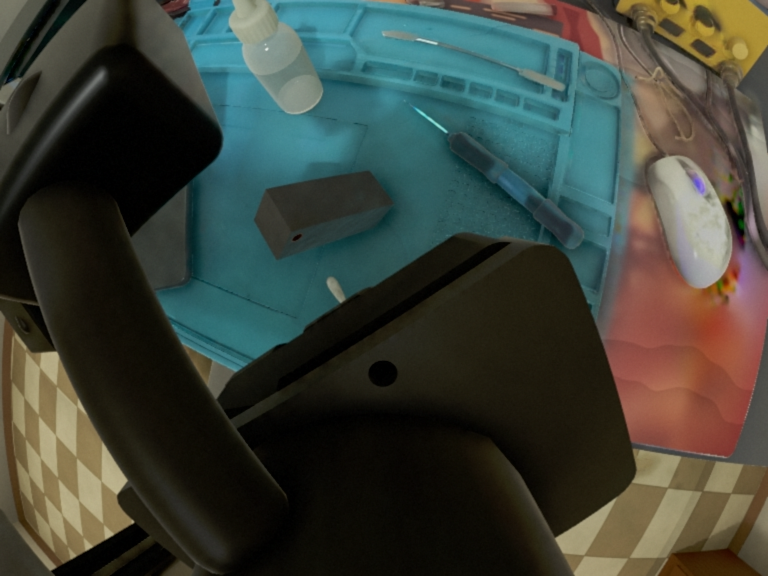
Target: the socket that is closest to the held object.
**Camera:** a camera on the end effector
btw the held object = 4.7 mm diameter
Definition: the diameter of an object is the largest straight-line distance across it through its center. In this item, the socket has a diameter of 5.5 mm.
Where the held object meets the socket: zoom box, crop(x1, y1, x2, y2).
crop(260, 210, 370, 320)
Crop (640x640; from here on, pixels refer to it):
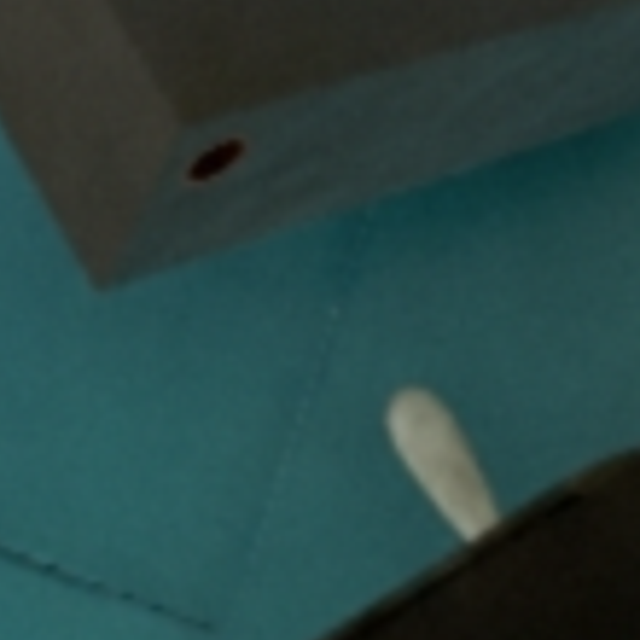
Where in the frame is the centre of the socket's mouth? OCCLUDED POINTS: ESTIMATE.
[216, 160]
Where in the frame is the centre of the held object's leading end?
[400, 392]
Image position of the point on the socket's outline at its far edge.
[223, 171]
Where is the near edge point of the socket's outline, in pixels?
[208, 148]
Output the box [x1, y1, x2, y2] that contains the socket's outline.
[186, 138, 245, 181]
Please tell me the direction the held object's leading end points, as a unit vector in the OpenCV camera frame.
[-0.53, -0.84, 0.15]
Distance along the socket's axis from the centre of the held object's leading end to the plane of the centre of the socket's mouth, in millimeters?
24 mm
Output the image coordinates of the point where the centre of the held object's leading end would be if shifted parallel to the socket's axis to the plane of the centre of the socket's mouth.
[247, 149]
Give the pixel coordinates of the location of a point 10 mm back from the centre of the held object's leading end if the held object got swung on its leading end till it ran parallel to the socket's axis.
[468, 498]
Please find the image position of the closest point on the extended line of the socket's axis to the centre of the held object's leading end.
[369, 405]
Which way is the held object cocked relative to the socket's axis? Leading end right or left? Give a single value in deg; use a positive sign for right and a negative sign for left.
2
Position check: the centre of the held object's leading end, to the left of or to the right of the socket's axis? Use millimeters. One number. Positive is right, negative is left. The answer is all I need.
3
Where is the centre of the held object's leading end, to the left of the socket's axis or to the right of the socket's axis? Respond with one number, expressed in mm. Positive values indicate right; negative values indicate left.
3
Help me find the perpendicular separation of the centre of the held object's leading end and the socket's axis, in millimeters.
3 mm
